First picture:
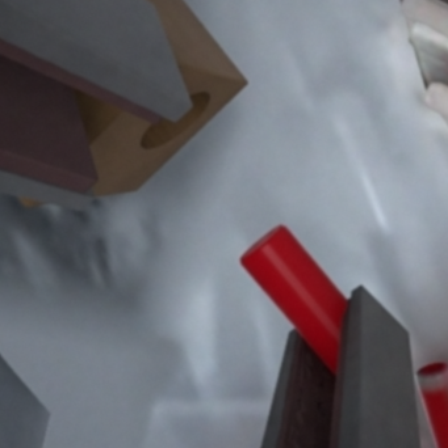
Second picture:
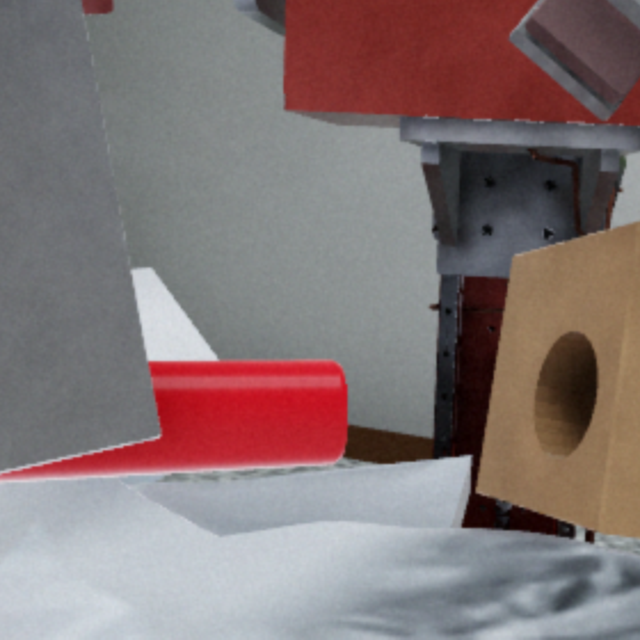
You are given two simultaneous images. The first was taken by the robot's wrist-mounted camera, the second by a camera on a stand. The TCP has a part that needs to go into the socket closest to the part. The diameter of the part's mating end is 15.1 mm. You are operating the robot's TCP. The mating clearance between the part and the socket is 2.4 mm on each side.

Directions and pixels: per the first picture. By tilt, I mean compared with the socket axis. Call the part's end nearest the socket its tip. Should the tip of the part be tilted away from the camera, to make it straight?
Yes

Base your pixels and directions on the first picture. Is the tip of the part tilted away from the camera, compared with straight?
No

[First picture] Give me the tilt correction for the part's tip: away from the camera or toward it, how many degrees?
Away from the camera, 11°

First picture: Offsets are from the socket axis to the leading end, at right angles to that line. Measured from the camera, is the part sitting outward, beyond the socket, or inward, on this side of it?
Outward

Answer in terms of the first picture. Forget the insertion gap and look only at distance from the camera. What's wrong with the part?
Too far from the camera.
